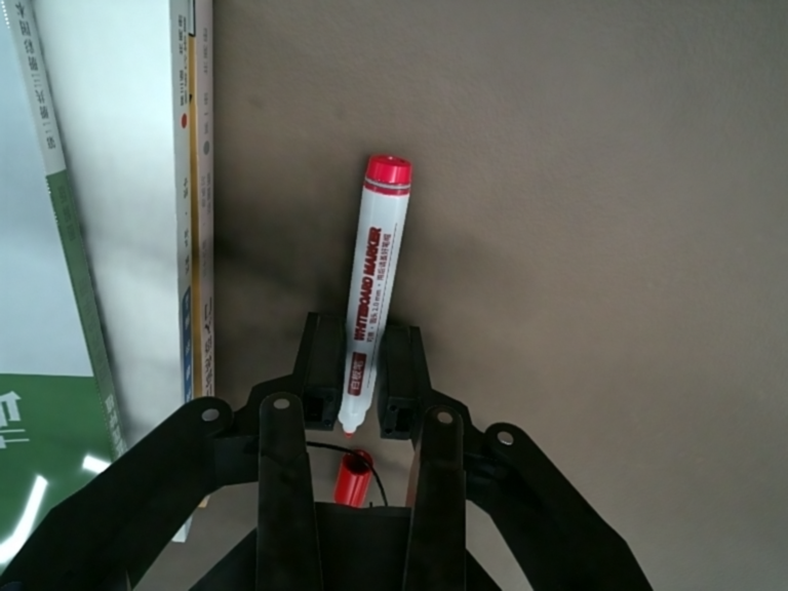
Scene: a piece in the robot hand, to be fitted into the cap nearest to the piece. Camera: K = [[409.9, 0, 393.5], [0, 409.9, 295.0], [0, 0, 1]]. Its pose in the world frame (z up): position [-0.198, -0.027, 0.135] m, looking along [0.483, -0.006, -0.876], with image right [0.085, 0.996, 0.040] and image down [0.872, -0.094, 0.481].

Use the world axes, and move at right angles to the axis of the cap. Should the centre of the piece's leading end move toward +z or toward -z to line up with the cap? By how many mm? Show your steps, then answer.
Move to the right ≈ 8.2 mm, along [0.30, 0.94, 0.15]
Move further from the camera ≈ -1.2 mm, along [0.05, 0.15, -0.99]
z: 8.2 × 0.15 + -1.2 × -0.99 = 2.4 mm
So: +z, 2.4 mm
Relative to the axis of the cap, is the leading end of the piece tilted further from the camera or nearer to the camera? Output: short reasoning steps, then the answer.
Leading end at (348, 436)
50 mm back along its center line: (360, 359)
If it were straight, that would be at (366, 358)
The difference has a component of 2.3 px nearer to the camera
At about 1.36 px/mm, that's 2.3 / 1.36 = 1.7 mm
Its tail end leans asin(1.7 / 50) = 2° that way, so its leading end points further from the camera
So: further
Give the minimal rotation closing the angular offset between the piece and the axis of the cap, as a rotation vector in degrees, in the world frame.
[0, -1, -3]
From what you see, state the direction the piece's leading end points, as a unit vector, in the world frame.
[0.97, -0.24, -0.02]
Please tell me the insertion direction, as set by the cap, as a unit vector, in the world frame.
[0.95, -0.30, 0.00]
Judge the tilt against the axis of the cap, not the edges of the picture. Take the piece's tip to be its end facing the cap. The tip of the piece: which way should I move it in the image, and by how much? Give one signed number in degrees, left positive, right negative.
3°
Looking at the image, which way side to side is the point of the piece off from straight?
Right
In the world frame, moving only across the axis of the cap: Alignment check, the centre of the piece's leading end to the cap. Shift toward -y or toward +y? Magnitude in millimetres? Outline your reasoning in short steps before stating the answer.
Move to the right ≈ 8.2 mm, along [0.30, 0.94, 0.15]
Move further from the camera ≈ -1.2 mm, along [0.05, 0.15, -0.99]
y: 8.2 × 0.94 + -1.2 × 0.15 = 7.5 mm
So: +y, 7.5 mm
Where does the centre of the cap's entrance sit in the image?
(358, 461)
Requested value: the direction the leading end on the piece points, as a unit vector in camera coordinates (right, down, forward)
[-0.16, 0.86, 0.49]
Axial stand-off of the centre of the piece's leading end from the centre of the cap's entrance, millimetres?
14.9 mm
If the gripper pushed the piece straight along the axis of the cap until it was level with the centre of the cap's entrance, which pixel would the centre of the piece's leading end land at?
(343, 456)
